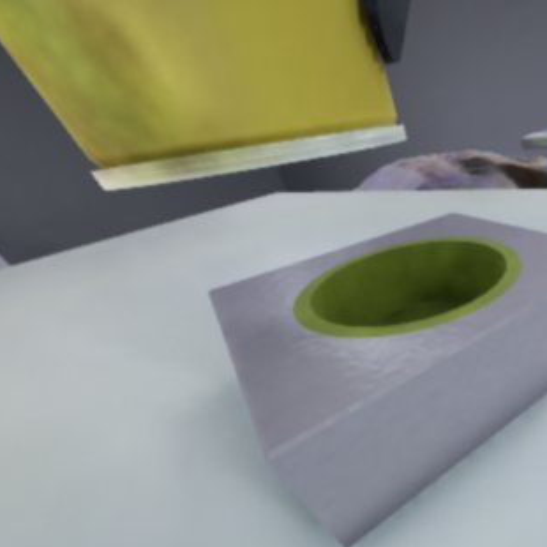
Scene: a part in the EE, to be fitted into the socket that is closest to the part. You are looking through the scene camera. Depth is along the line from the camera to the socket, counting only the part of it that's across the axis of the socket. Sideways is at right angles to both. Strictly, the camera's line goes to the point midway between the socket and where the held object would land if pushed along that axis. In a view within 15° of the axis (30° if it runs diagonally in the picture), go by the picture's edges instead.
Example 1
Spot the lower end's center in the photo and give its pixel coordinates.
x=277, y=160
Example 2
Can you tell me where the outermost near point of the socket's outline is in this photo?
x=437, y=315
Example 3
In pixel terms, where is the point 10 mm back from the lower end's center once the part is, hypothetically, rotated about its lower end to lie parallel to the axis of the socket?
x=236, y=69
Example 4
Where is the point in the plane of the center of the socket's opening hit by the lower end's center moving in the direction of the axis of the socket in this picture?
x=345, y=308
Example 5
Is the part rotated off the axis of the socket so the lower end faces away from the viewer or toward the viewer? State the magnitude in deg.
1° toward
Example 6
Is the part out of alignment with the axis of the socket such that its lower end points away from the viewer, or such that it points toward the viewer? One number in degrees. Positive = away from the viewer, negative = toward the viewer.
-1
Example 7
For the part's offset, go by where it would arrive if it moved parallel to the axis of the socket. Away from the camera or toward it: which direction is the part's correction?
Away from the camera.
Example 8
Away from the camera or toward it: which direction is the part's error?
Toward the camera.
